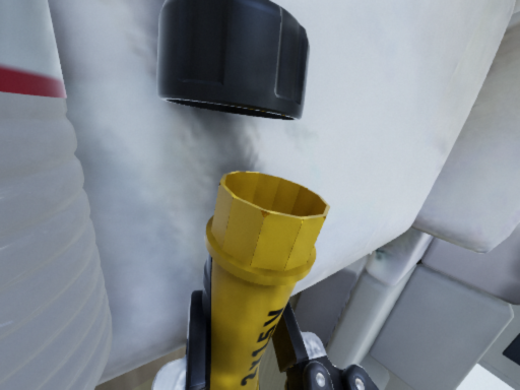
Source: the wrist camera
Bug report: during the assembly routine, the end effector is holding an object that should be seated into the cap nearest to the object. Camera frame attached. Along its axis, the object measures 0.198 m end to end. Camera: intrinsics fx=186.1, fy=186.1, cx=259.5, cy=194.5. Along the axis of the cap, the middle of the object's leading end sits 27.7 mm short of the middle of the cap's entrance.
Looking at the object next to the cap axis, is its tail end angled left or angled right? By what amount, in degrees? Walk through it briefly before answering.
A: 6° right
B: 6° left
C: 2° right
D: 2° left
Leading end at (275, 189)
50 mm back along its center line: (248, 279)
If it were straight, that would be at (259, 282)
The difference has a component of 10.9 px left
At about 1.96 px/mm, that's 10.9 / 1.96 = 5.6 mm
Its tail end leans asin(5.6 / 50) = 6° that way, so its leading end points right
Final answer: B
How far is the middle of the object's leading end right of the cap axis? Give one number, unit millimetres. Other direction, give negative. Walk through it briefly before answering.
Leading end at (275, 189), cap at (234, 111)
Gap along the axis ≈ 27.7 mm
Pushed straight in, it lands at (287, 117)
Its miss has a component of 54.0 px right
Scale that way ≈ 2.67 px/mm
Offset = 54.0 / 2.67 = 20.2 mm
Final answer: +20.2
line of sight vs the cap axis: 87°
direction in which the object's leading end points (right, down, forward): [0.24, -0.90, -0.36]
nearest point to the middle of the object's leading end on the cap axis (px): (228, 179)
